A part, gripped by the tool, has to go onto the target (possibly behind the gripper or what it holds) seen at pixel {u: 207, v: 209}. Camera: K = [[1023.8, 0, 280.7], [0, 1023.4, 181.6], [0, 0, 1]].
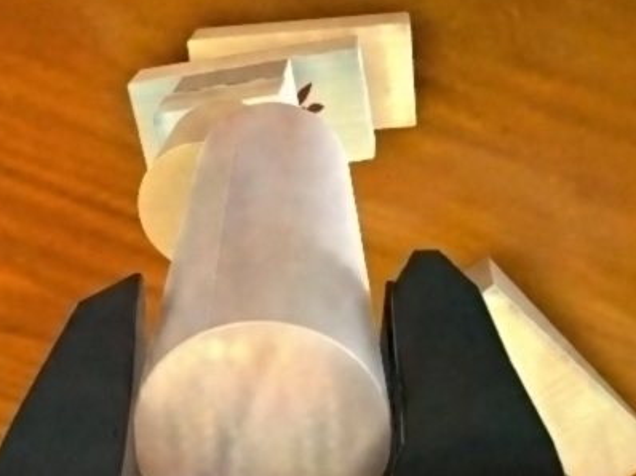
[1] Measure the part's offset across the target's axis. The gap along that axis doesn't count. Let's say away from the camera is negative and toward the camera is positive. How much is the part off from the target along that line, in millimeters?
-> +15.2 mm
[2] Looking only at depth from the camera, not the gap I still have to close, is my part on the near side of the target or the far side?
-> It's on the near side.
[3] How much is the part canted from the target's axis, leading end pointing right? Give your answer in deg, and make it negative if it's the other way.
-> -4
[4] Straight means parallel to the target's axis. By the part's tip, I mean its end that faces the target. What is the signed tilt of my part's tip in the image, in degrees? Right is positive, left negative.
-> -4°
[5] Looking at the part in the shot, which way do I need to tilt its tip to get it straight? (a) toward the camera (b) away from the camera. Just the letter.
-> a
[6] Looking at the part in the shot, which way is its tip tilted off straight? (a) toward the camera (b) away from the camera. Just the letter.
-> b
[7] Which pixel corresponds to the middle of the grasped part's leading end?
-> (272, 174)
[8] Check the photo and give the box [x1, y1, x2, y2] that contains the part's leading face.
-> [196, 101, 348, 244]
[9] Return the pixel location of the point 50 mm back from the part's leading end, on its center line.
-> (267, 288)
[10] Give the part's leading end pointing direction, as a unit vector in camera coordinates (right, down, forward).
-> [0.01, -0.35, 0.94]
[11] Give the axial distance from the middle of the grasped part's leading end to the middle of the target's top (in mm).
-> 8.1 mm
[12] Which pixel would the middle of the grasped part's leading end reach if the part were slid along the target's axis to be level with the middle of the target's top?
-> (276, 160)
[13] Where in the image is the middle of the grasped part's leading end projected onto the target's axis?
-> (201, 225)
